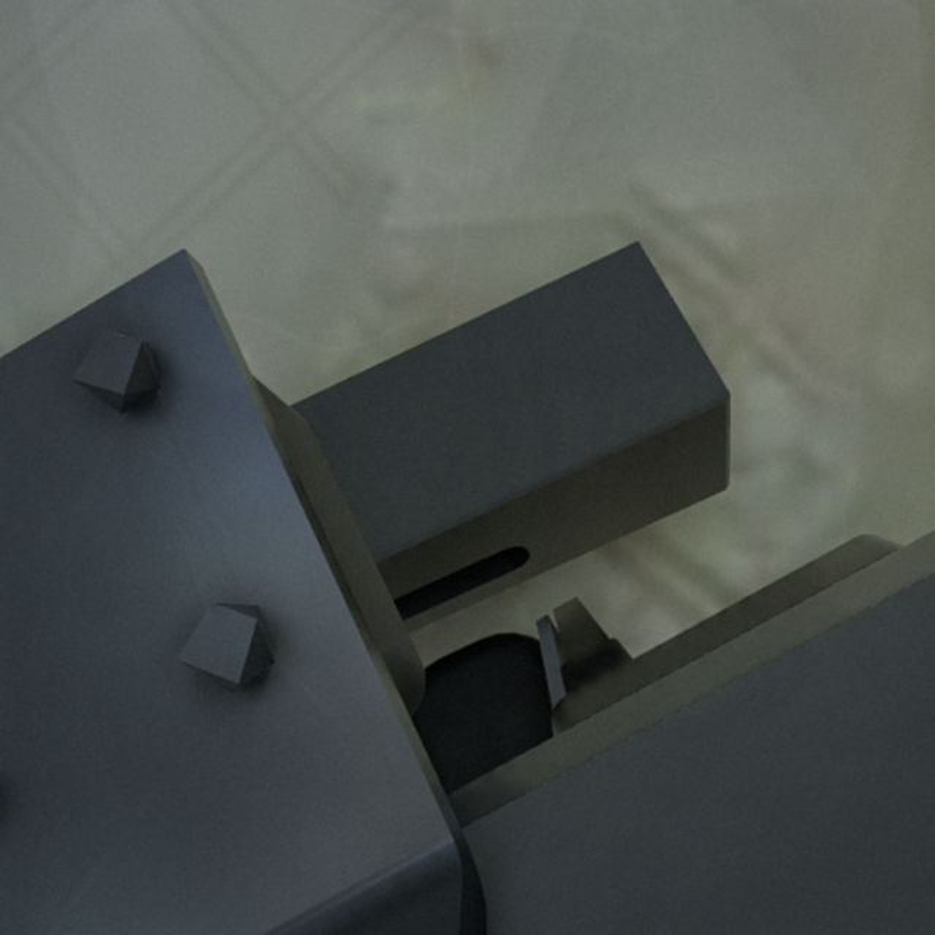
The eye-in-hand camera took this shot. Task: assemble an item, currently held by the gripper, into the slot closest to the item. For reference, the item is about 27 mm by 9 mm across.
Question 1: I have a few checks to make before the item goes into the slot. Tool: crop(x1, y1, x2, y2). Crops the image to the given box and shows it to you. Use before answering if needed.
crop(300, 470, 680, 850)
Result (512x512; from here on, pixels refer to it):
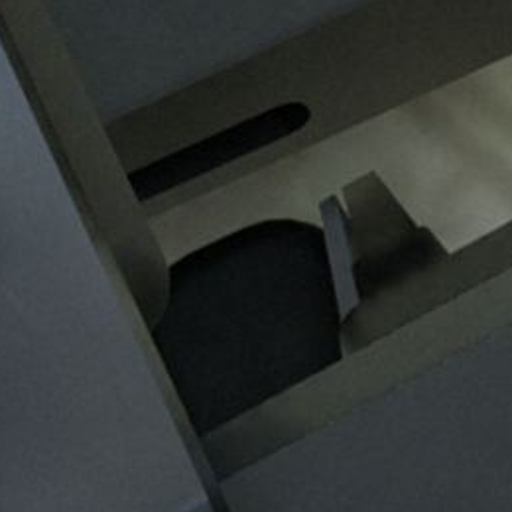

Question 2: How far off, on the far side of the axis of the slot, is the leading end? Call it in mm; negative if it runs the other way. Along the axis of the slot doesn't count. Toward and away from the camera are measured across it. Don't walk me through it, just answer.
7.6

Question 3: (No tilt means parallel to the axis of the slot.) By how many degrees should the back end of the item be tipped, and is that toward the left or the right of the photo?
2°, toward the left.

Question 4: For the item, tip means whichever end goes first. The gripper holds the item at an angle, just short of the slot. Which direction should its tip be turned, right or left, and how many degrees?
Right, 2 degrees

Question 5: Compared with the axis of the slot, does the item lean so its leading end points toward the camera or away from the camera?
Toward

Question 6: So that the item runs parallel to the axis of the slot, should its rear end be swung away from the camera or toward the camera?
Toward

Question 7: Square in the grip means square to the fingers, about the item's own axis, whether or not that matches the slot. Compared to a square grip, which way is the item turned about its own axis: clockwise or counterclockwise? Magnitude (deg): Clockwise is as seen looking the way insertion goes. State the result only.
Clockwise, 5°

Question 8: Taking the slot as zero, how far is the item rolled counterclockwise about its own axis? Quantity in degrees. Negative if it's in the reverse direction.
-4

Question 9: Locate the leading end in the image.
(219, 240)

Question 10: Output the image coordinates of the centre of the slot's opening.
(195, 161)

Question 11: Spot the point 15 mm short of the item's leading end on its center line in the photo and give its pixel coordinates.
(273, 365)

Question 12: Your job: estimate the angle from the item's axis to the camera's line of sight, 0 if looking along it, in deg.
78°

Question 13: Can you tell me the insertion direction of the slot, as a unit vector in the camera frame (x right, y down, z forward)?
[-0.35, -0.82, 0.45]

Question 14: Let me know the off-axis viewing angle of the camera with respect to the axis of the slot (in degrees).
69°

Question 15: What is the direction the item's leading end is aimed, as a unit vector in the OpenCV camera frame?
[-0.39, -0.84, 0.36]

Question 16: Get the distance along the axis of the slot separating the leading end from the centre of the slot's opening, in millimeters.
7.2 mm

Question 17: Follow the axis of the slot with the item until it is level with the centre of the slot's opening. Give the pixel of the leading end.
(198, 184)
